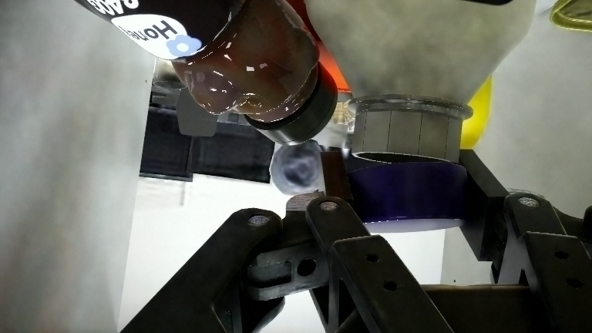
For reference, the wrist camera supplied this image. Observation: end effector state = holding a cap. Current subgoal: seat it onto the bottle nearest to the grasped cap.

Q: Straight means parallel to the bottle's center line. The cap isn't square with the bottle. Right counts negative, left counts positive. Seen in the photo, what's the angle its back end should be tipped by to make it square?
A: 9.6°
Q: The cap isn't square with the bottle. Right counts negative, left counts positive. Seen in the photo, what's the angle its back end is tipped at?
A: -9.6°
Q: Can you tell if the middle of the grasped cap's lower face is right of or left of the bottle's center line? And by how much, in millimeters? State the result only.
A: Left, 0.3 mm
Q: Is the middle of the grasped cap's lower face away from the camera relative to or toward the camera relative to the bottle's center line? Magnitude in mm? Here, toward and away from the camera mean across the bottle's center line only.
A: Hard to tell from this view: probably between 11.0 mm toward and 4.0 mm away. I'd look again from closer, or from another side.
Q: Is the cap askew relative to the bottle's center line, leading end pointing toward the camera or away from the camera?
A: Away
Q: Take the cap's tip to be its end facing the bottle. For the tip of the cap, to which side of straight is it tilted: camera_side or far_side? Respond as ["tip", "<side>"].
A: ["tip", "far_side"]
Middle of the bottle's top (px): (403, 160)
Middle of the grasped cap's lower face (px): (401, 175)
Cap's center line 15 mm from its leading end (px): (404, 221)
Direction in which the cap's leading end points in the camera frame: [-0.02, -0.97, 0.24]
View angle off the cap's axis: 78.0 degrees
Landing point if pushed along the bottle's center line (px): (402, 159)
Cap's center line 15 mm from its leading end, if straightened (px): (396, 221)
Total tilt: 12.8 degrees
